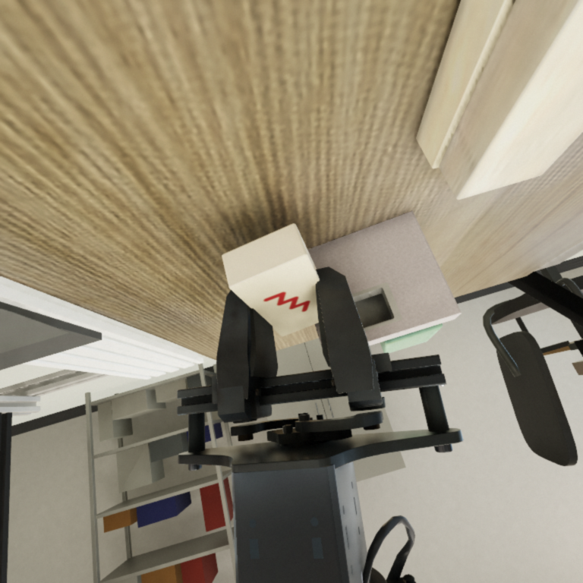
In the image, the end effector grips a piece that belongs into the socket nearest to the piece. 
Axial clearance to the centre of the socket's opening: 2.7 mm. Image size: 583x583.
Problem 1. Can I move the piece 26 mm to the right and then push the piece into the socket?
Not yet. Swing the piece's back end 8 degrees toward the bottom of the picture, pivoting on its leading end. Twist it 4 degrees clockwise, as seen from its back end. Then make that move, and push it straight in.

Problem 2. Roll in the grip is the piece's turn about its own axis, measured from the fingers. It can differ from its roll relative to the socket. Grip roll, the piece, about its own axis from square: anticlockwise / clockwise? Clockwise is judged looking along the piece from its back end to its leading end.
anticlockwise
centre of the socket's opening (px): x=357, y=312
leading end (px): x=304, y=313
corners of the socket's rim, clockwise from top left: x=323, y=307, x=382, y=287, x=394, y=318, x=333, y=337
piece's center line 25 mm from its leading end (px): x=291, y=294
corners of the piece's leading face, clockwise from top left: x=274, y=312, x=326, y=290, x=336, y=315, x=282, y=337
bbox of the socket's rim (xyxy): [323, 287, 394, 337]
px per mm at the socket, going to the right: 2.1
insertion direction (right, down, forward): [0.25, 0.28, 0.93]
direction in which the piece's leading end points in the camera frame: [0.27, 0.40, 0.87]
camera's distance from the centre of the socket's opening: 16.2 cm
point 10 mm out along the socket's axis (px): x=356, y=307
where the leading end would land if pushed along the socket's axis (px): x=305, y=315
